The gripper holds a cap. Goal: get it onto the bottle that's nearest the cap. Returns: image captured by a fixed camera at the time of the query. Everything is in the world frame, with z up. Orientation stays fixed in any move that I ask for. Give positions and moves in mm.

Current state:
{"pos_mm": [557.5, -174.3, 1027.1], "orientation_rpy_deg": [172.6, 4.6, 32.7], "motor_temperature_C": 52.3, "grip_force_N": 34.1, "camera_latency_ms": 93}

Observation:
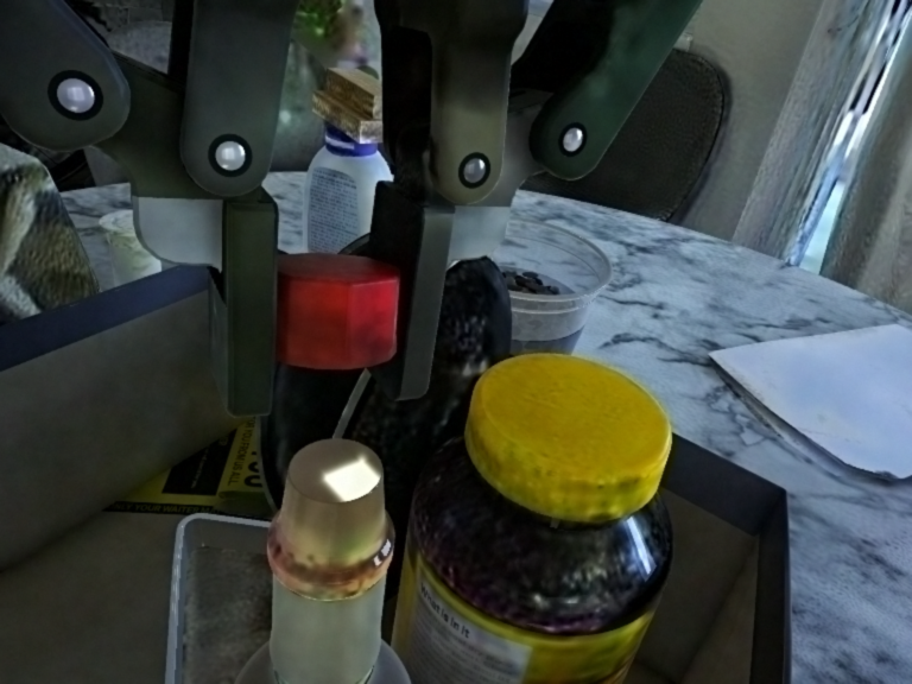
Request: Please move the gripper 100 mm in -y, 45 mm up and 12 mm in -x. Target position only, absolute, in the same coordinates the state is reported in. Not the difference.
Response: [545.5, -274.3, 1072.1]
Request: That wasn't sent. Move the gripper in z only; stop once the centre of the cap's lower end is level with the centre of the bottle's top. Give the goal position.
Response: [557.5, -174.3, 1001.9]
